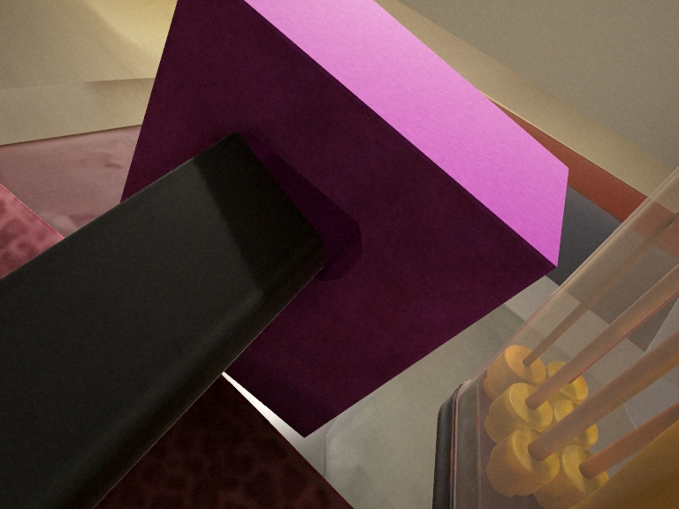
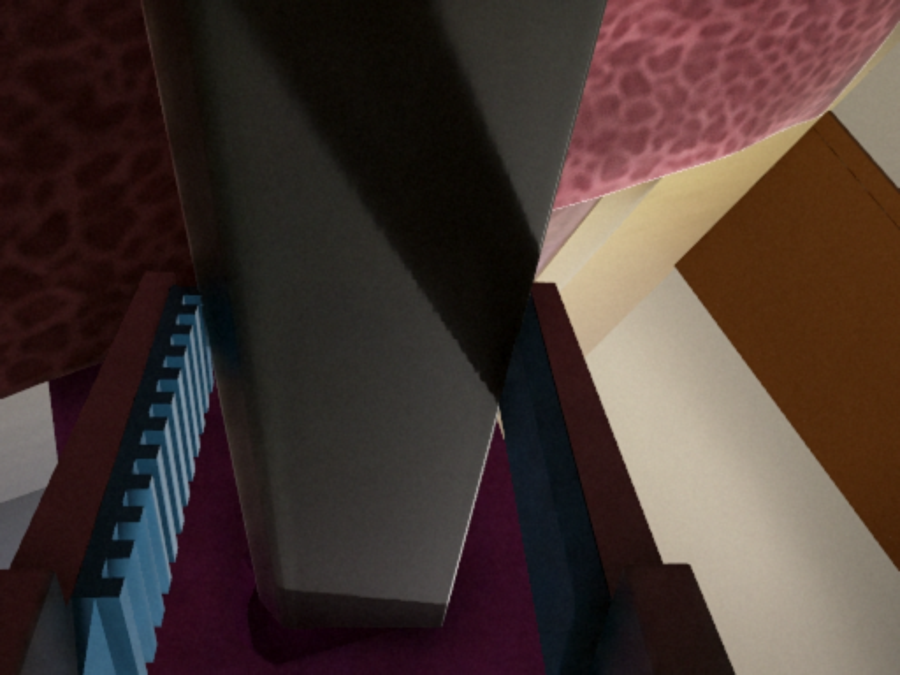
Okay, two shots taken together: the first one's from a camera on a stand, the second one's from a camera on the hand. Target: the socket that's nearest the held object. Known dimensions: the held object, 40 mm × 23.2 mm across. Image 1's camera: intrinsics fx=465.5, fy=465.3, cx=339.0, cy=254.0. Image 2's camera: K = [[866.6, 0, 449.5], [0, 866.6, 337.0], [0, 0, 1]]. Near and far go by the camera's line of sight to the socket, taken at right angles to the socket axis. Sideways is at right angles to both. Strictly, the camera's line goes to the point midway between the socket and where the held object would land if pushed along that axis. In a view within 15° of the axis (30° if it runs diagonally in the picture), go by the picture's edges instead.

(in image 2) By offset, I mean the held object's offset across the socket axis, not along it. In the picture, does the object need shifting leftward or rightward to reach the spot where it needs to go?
It needs shifting leftward.
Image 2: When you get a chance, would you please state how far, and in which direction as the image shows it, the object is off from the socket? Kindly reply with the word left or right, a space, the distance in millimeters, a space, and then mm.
right 5.2 mm
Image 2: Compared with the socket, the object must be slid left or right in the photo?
Left
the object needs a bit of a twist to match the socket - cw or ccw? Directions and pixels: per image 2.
ccw
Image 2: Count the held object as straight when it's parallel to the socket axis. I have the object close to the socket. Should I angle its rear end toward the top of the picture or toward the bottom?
Bottom
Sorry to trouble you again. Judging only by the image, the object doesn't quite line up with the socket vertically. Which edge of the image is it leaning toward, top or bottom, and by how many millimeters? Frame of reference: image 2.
Top, 2.5 mm
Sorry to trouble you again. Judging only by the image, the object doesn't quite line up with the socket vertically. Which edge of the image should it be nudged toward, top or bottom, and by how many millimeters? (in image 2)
Bottom, 2.5 mm
